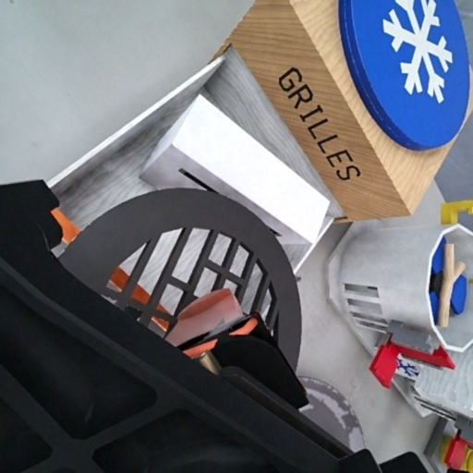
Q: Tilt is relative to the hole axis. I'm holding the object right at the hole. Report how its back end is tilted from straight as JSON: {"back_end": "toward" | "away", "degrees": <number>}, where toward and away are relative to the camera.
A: {"back_end": "toward", "degrees": 6}
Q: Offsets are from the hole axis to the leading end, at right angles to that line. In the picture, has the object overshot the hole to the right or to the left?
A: It has overshot to the right.
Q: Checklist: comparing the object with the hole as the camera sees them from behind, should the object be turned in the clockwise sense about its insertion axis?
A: No
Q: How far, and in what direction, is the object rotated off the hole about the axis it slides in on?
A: 4 degrees clockwise
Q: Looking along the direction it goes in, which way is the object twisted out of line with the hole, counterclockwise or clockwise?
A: It's twisted 4° clockwise out of line.
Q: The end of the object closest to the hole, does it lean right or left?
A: It leans left.
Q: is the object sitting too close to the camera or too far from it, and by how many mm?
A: too close to the camera, 20.0 mm
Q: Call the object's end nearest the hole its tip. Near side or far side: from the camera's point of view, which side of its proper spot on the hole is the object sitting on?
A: Near side
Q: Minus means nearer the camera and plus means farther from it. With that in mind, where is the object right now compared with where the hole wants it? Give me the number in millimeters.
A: -20.0 mm
